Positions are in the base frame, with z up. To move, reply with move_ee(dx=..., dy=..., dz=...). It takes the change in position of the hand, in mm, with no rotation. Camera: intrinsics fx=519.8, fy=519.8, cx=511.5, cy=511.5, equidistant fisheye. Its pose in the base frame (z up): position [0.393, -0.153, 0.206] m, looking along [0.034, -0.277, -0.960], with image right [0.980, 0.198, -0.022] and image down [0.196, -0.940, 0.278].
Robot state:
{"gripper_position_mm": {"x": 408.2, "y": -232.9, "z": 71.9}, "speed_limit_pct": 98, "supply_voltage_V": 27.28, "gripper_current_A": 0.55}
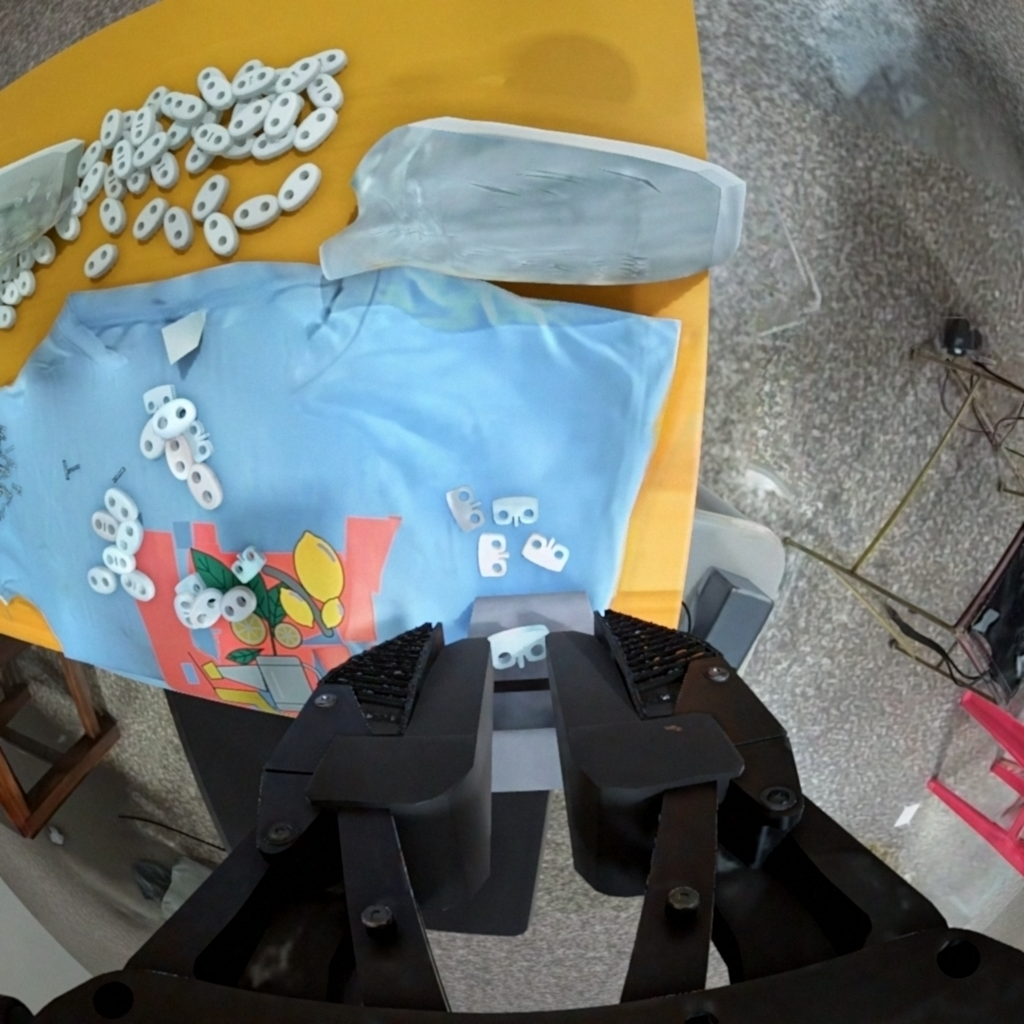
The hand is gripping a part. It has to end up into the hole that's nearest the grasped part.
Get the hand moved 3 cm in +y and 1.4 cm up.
move_ee(dx=0.0, dy=30.0, dz=14.0)
